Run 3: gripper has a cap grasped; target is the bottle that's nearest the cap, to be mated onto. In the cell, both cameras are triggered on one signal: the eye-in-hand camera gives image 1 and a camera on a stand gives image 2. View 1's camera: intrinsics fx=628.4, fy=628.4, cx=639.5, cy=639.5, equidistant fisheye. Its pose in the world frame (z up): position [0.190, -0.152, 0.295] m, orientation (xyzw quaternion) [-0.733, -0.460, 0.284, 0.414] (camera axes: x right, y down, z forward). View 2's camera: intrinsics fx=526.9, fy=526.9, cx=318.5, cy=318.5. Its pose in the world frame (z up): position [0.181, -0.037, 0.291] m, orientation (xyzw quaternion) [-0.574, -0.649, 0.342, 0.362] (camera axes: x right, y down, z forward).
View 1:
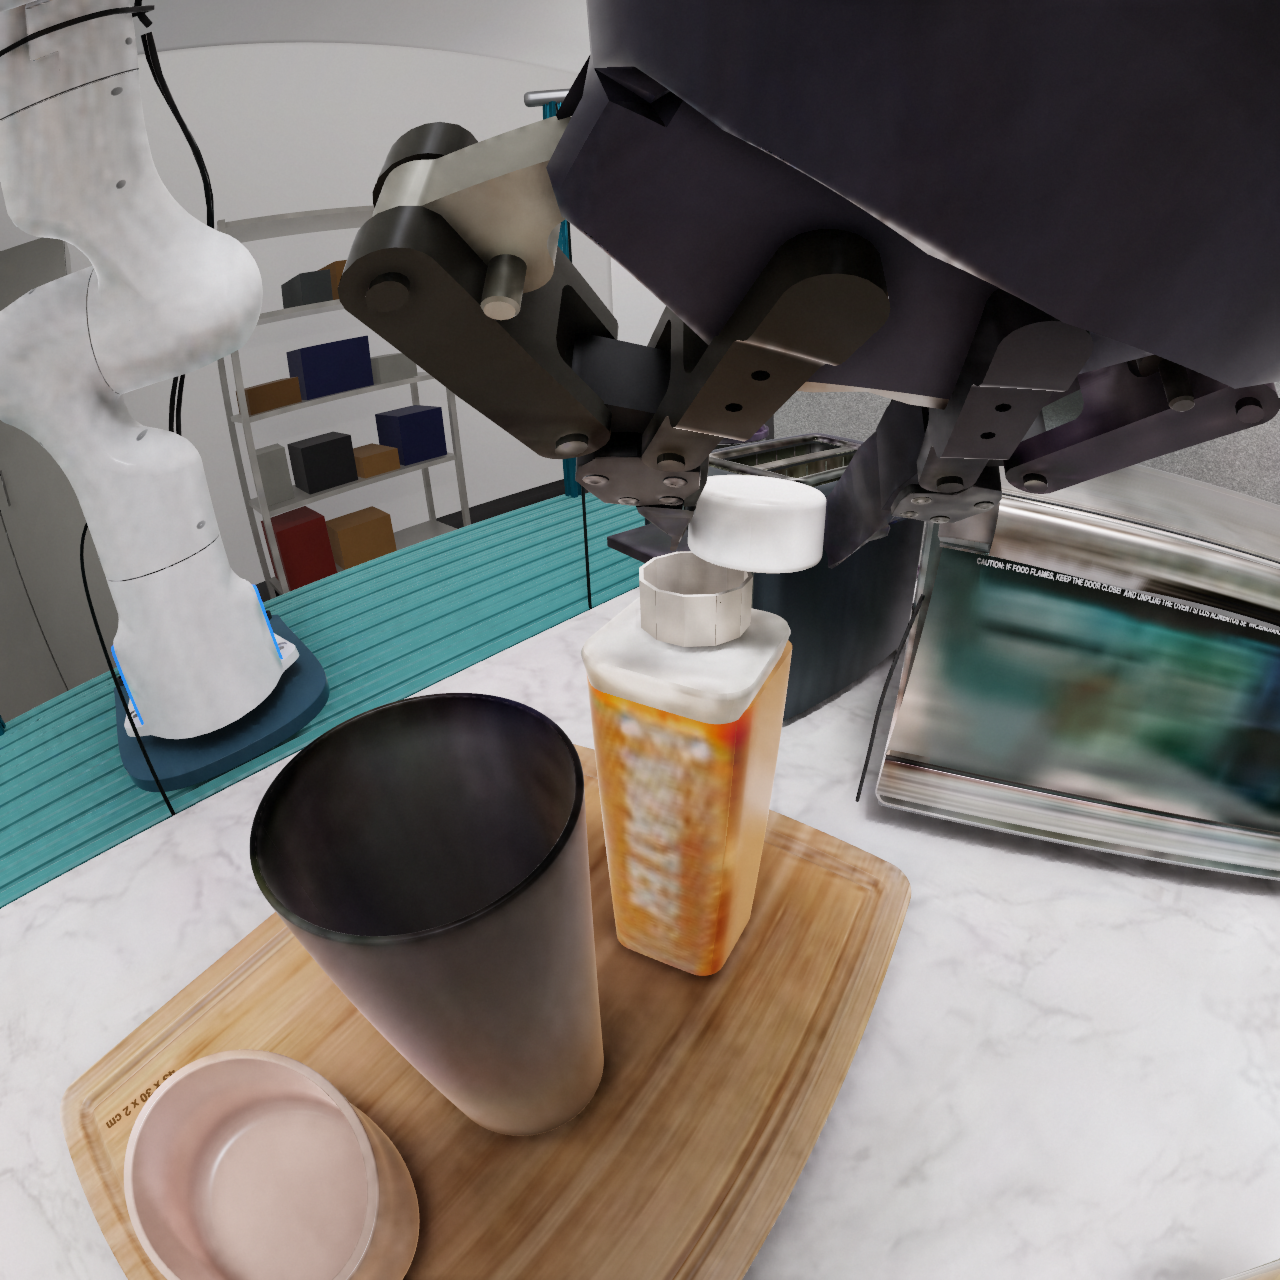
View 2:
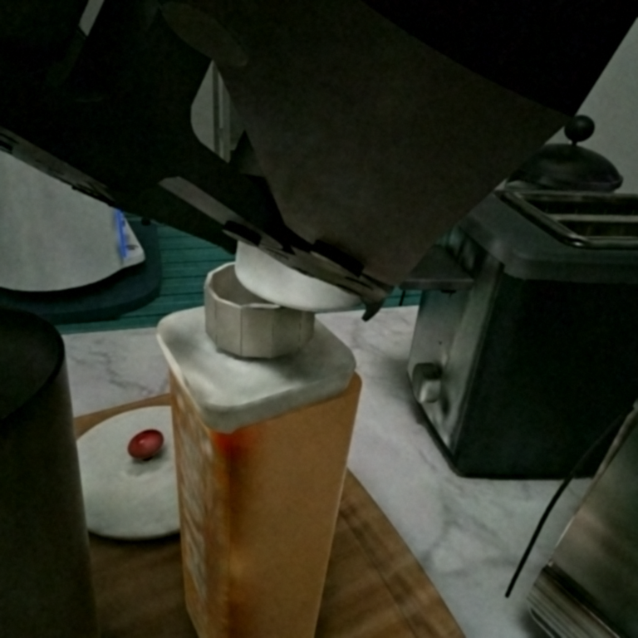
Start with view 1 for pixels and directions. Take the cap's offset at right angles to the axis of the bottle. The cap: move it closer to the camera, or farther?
Farther

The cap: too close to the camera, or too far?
Too close

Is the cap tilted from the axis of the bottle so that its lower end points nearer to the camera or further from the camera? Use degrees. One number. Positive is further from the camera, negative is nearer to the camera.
-4

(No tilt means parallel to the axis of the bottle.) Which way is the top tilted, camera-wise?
Away from the camera.

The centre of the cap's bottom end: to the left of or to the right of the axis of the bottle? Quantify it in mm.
18.7 mm right

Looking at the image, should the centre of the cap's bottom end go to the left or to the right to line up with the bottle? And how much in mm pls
18.7 mm left

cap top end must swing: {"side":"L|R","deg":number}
{"side":"L","deg":3}

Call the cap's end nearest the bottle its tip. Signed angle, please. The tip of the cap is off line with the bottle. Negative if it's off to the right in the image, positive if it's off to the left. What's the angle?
3°

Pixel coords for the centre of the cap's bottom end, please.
(754, 551)

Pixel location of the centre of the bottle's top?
(695, 572)

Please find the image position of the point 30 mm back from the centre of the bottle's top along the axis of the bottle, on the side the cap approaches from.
(695, 481)

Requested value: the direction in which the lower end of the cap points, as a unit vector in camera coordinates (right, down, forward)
[-0.03, 0.90, 0.44]

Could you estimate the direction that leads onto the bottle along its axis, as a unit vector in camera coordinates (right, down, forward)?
[0.03, 0.87, 0.50]

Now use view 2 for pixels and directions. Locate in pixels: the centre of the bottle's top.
(261, 282)

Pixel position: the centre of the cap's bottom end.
(305, 279)

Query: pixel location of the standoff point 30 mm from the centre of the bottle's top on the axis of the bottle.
(264, 192)

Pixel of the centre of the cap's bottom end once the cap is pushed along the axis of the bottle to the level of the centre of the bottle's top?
(304, 303)

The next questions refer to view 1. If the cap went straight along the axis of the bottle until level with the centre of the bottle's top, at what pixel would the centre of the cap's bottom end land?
(753, 575)

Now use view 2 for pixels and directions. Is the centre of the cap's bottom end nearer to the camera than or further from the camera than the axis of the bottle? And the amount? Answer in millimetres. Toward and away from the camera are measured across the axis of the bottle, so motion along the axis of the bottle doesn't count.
12.8 mm nearer

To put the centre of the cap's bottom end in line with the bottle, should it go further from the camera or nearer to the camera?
further
